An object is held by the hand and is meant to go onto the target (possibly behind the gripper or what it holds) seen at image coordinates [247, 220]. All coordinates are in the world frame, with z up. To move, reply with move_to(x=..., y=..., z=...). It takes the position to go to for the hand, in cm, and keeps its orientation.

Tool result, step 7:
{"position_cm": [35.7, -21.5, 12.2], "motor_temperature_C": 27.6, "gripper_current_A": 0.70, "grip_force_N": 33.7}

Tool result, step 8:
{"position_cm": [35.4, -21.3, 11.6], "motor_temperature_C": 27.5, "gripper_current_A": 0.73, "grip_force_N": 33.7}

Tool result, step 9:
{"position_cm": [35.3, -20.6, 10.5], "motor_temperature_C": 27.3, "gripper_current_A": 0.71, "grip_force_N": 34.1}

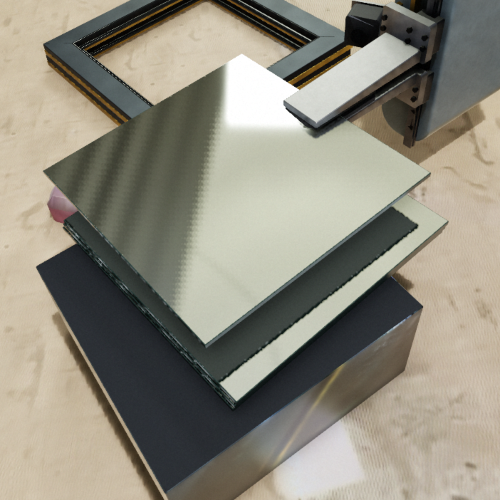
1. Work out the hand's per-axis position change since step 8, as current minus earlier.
[-0.1, 0.7, -1.1]
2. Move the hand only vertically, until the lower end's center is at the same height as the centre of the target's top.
move_to(x=35.3, y=-20.6, z=8.4)
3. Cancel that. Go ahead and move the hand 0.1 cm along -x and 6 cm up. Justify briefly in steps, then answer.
Now at [35.3, -20.6, 10.5]
Move by [-0.1, 0.0, 6.0]
x: 35.3 - 0.1 = 35.2
y: -20.6 + 0.0 = -20.6
z: 10.5 + 6.0 = 16.5
Answer: move_to(x=35.2, y=-20.6, z=16.5)
